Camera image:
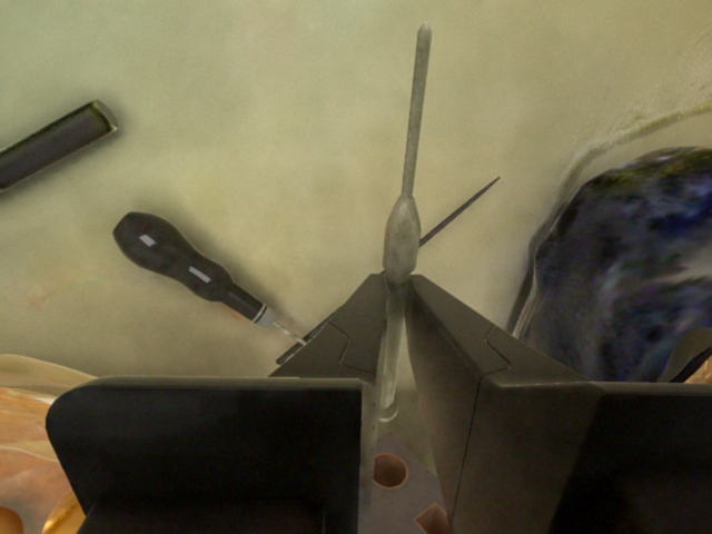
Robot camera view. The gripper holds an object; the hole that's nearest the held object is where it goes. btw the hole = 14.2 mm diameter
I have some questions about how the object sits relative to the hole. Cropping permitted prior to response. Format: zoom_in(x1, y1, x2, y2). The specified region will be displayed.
zoom_in(260, 300, 480, 520)
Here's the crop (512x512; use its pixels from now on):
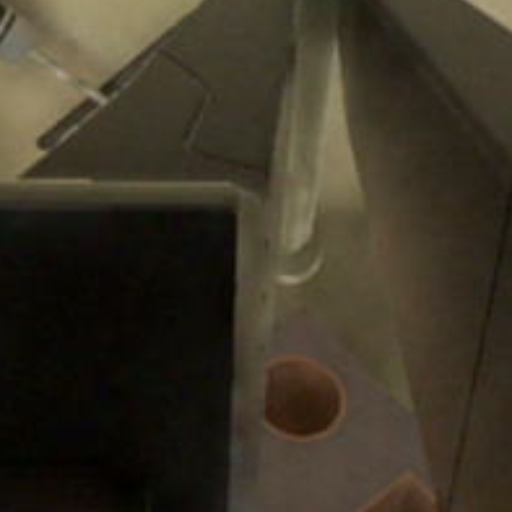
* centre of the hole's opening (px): (298,396)
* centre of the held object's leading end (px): (285,258)
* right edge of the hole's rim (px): (340,404)
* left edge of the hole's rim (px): (255,389)
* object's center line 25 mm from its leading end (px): (295,164)
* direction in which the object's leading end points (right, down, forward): [-0.01, 0.76, 0.65]
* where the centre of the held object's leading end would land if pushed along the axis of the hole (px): (271,383)
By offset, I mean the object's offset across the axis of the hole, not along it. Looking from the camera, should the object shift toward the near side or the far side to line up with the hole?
Near side
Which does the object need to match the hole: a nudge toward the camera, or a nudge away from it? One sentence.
It needs a nudge toward the camera.
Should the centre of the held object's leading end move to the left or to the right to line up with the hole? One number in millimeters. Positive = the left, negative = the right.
-4.6
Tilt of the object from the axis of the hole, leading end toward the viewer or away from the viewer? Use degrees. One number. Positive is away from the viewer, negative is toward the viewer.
16
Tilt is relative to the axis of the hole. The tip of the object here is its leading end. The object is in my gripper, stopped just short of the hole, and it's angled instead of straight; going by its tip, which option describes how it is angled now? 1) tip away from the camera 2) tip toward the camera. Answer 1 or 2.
1
